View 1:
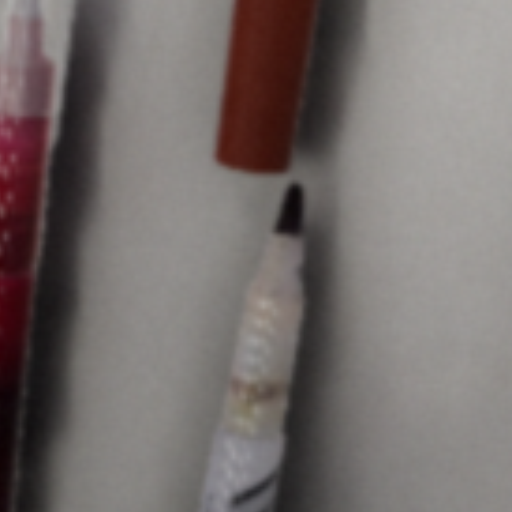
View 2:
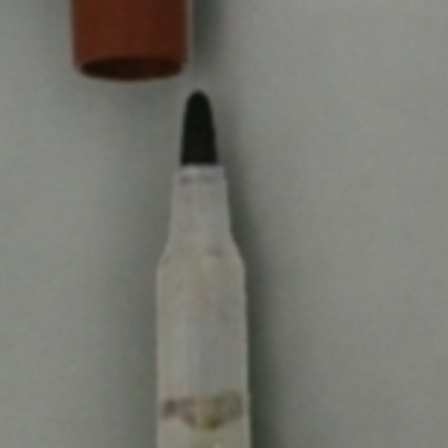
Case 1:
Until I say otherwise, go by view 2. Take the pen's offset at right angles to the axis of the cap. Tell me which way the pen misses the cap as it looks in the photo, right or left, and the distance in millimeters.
Right, 6.1 millimeters
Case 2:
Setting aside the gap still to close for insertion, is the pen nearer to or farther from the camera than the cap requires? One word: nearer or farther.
farther
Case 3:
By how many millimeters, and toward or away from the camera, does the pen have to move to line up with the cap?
2.7 mm toward the camera.
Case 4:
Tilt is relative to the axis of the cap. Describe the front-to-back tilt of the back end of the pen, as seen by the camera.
Leaning toward the camera
